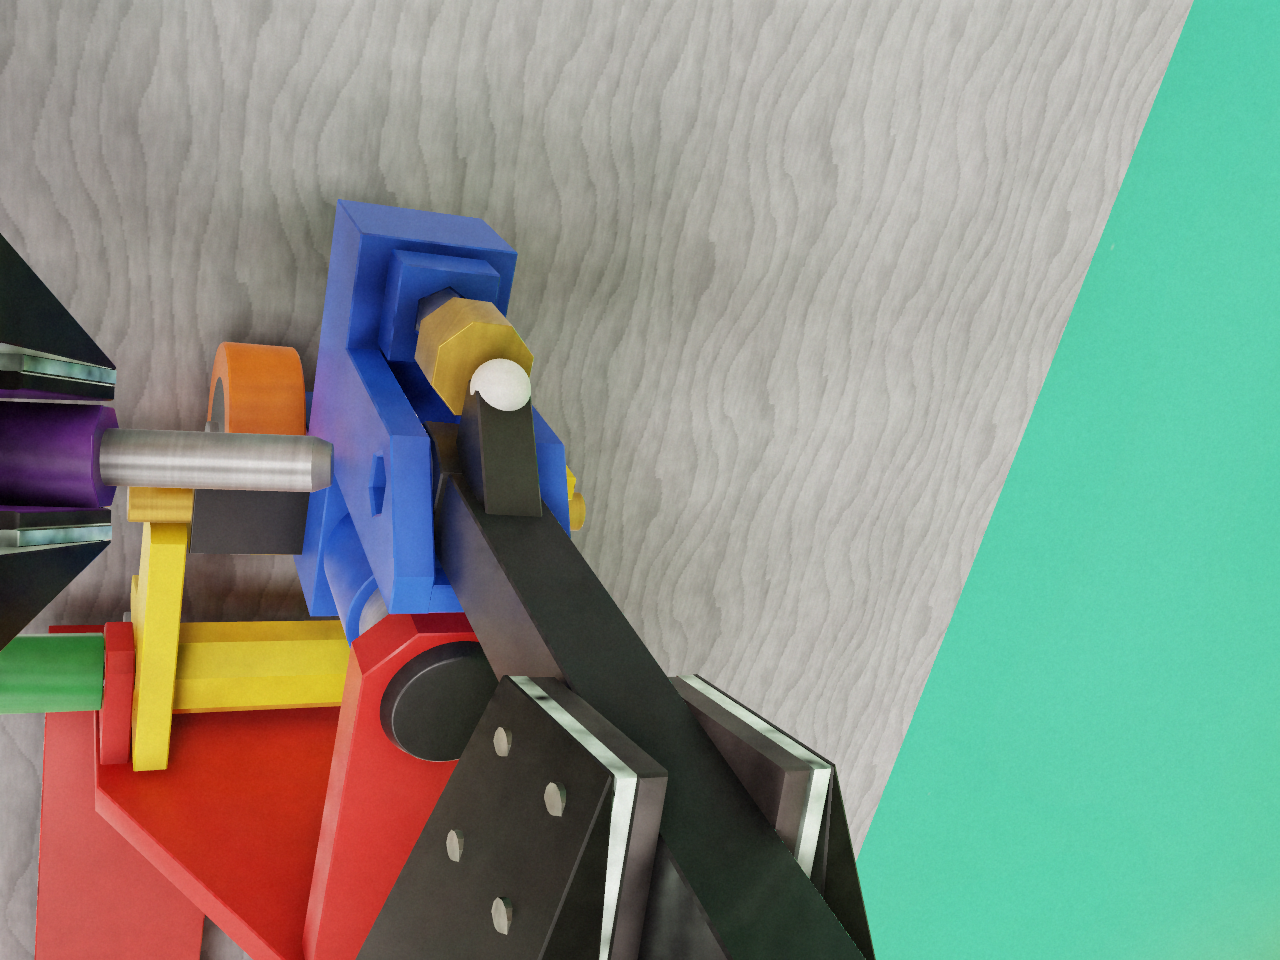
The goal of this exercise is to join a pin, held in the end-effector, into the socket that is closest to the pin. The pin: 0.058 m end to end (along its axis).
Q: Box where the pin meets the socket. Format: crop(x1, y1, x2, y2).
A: crop(60, 300, 400, 640)
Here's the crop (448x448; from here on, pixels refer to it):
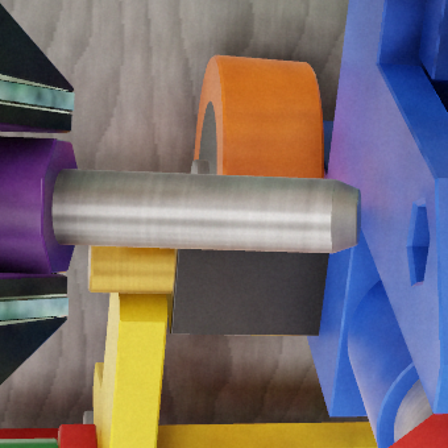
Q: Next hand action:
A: Swing the pin's back end 16° toward the camera, pivoting on its leading end. Shift the pin 2 mm down in the image and 2 mm toward the camera. Then push it straight in.
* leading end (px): (358, 217)
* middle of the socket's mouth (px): (418, 242)
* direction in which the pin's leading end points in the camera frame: [0.99, 0.03, 0.17]
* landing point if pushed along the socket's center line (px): (414, 219)
